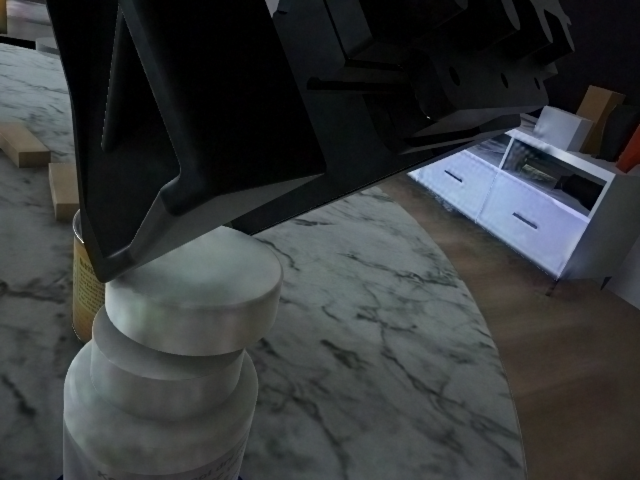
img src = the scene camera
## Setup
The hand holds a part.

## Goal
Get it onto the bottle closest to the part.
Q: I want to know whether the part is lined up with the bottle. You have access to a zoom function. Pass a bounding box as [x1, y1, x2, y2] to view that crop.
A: [0, 130, 350, 480]
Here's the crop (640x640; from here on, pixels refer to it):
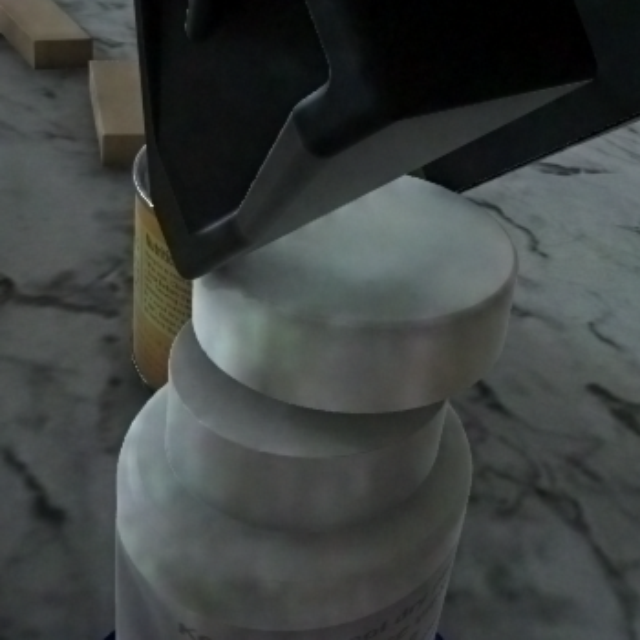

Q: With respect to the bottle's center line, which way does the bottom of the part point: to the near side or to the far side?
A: near side

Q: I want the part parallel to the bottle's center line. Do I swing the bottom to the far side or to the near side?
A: far side

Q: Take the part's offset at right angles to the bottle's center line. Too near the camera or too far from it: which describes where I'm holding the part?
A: Too far from it.
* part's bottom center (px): [355, 315]
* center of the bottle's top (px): [318, 356]
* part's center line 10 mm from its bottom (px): [363, 261]
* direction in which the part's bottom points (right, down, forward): [-0.23, 0.88, 0.42]
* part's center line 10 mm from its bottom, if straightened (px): [364, 262]
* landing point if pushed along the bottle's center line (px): [353, 330]
